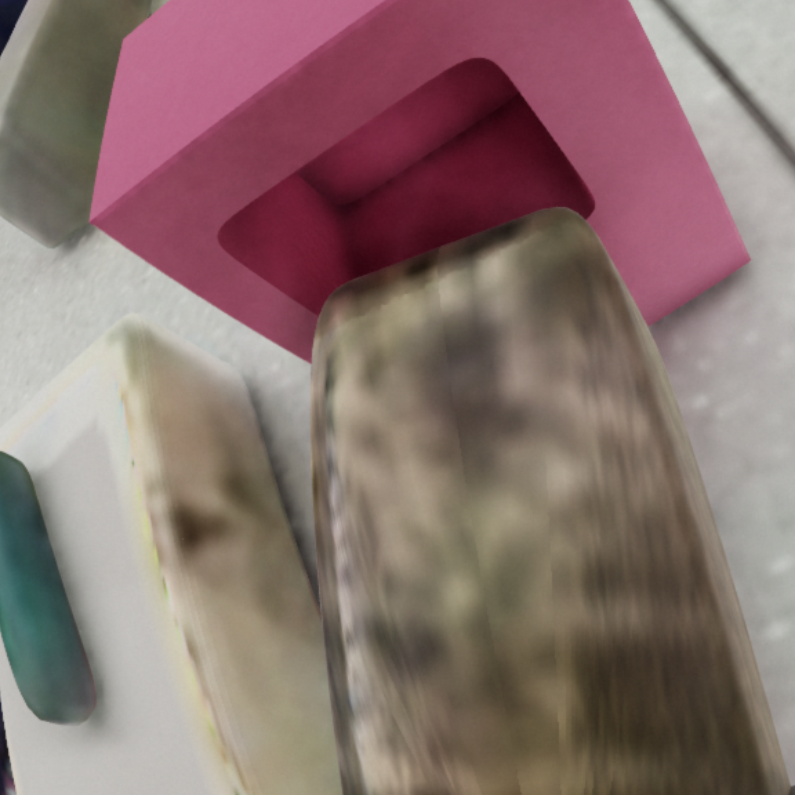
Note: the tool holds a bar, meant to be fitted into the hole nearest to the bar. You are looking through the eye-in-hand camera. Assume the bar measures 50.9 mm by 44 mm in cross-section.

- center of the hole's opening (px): (417, 224)
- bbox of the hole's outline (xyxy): [202, 43, 604, 351]
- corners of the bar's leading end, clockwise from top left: (330, 279), (560, 192), (617, 291), (425, 358)
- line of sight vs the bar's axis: 58°
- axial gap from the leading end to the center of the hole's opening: 3.8 mm
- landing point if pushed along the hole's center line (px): (477, 272)
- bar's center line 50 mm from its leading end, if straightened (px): (586, 545)
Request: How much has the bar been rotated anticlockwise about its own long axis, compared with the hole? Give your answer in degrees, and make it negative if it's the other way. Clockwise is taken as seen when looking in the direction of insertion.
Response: -5
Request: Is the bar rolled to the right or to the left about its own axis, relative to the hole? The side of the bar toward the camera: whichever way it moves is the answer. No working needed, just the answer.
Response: right
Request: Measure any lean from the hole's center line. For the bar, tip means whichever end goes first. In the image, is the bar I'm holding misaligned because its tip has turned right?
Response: Yes
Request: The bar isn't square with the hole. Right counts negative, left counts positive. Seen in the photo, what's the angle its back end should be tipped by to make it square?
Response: -9°
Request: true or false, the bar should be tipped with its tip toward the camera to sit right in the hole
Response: false
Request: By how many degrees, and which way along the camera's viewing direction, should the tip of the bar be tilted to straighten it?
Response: 5° away from the camera
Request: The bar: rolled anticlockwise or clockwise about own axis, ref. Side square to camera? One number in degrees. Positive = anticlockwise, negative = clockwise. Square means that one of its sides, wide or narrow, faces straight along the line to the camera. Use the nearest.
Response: +18
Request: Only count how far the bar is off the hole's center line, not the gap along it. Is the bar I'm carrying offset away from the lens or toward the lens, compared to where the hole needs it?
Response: It's offset away from the lens.
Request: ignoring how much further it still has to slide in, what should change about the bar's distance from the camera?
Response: make it closer
